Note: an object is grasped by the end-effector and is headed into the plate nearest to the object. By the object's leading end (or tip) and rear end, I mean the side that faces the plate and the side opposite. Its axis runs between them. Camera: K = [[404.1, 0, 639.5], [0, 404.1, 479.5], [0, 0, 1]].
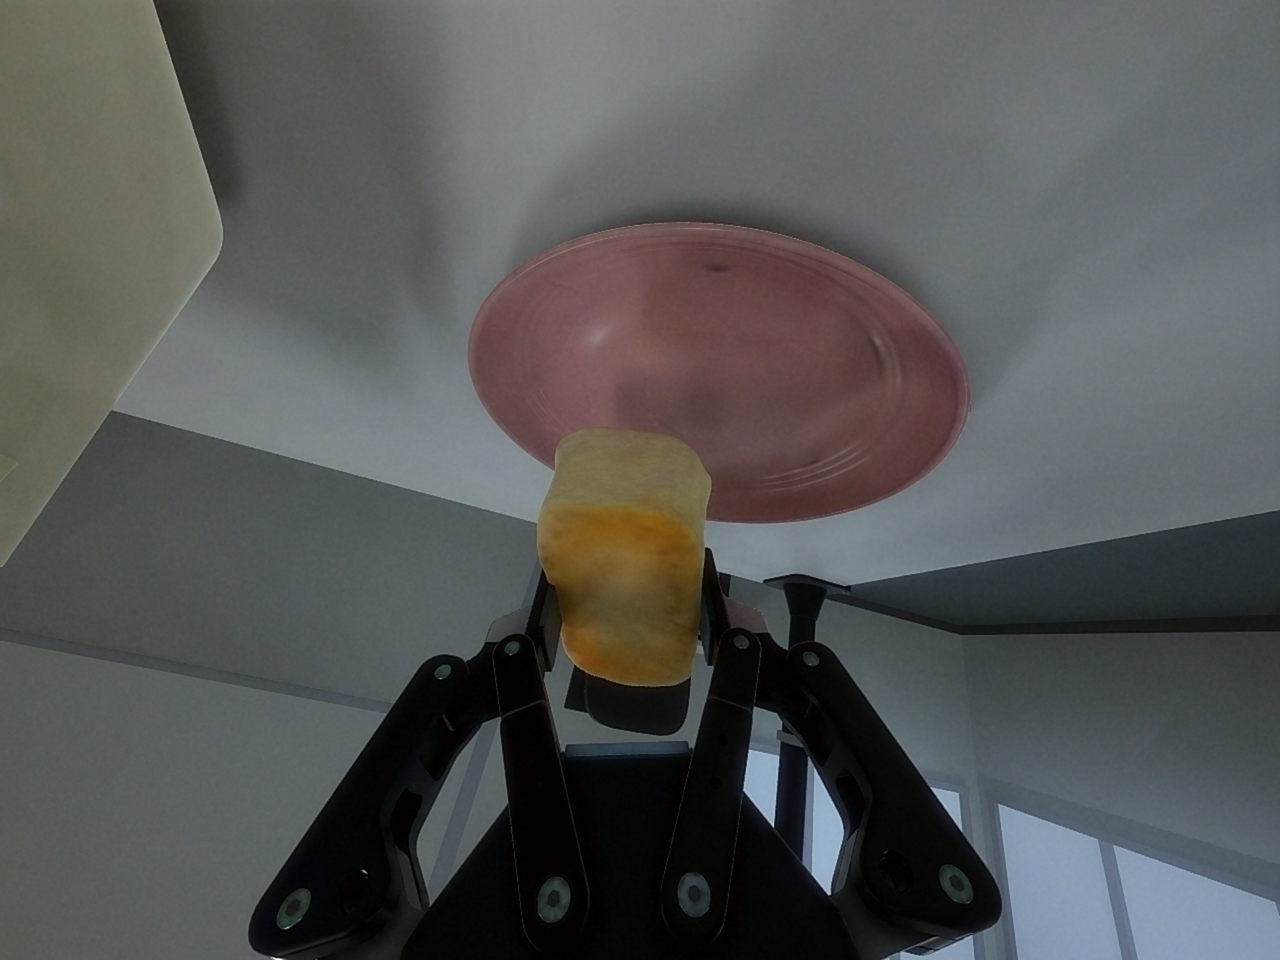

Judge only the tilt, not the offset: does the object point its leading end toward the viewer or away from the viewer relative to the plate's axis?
away

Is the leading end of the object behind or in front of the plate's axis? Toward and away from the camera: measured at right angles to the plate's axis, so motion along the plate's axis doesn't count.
behind

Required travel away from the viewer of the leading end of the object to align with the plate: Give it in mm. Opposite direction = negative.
-8.9

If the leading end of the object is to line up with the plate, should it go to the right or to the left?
right

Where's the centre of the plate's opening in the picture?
(689, 443)

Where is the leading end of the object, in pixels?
(635, 534)

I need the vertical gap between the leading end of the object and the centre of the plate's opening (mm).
45.1

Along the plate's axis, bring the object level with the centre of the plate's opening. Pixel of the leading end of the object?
(655, 446)

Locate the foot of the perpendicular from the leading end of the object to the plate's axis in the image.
(672, 536)

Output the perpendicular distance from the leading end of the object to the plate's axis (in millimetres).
17.8
